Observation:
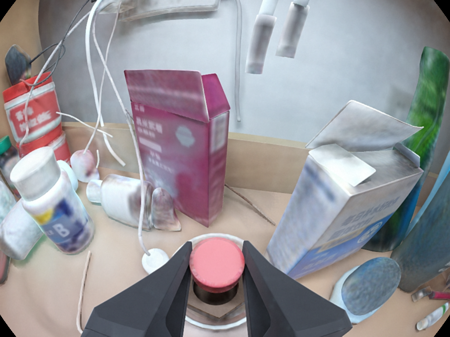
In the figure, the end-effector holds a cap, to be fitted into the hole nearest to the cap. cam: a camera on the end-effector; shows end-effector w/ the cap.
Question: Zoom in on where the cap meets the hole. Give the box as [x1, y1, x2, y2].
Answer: [160, 230, 260, 330]
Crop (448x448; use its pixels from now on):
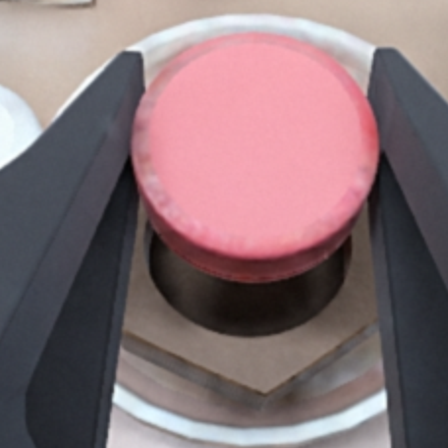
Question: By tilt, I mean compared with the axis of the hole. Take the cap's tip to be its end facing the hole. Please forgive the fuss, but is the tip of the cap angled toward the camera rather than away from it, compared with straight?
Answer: No
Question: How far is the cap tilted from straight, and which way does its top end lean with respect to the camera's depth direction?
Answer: 6 degrees, top end toward the camera
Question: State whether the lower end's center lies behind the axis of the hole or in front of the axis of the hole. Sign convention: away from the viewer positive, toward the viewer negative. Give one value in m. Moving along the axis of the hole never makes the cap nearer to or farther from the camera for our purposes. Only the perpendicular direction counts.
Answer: 0.0016
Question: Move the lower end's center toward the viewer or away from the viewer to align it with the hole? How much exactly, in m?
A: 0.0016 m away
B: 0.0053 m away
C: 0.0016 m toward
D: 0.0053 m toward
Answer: C
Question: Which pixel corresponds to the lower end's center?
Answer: (252, 175)
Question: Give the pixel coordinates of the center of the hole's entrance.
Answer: (248, 240)
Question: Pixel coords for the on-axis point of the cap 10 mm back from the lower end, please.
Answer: (254, 155)
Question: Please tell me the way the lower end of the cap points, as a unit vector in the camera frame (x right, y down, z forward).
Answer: [-0.06, 0.73, 0.68]
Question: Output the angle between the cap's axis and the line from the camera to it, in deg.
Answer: 16°
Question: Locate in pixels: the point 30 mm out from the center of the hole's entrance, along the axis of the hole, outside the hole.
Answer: (252, 179)
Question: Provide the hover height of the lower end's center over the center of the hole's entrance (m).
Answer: 0.0277 m
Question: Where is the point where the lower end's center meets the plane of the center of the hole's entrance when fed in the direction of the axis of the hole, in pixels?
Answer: (248, 232)
